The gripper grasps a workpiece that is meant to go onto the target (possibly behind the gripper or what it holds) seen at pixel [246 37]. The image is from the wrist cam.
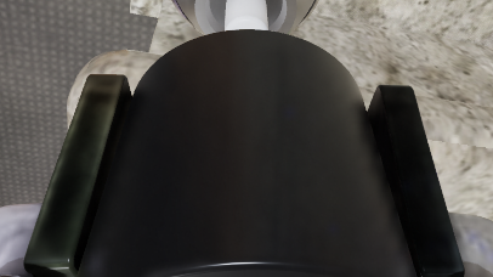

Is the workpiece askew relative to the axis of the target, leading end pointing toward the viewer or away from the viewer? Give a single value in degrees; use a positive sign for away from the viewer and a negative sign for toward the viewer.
+1
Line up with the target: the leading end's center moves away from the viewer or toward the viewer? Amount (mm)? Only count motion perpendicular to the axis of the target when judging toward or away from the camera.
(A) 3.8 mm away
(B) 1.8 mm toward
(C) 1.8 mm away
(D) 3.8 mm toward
D
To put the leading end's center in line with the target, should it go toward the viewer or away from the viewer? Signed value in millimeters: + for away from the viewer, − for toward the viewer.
-3.8
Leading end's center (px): [248, 126]
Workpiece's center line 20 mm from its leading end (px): [248, 202]
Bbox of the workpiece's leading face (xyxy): [130, 28, 363, 198]
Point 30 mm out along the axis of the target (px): [247, 115]
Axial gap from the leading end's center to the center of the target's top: 29.3 mm
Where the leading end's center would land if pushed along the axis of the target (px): [247, 48]
